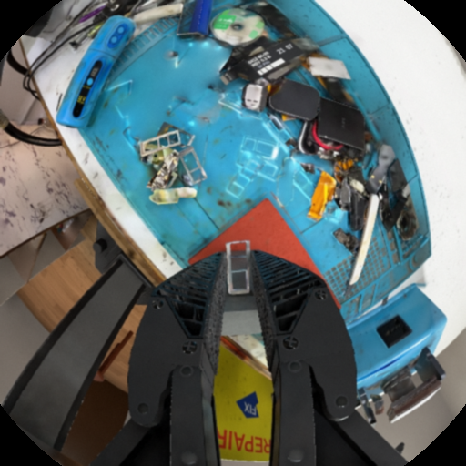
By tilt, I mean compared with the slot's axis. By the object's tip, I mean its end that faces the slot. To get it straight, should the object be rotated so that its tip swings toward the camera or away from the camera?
Away from the camera

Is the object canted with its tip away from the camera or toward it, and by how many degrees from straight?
Tip toward the camera, 4°

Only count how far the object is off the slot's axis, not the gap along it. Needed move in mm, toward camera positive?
-2.3 mm
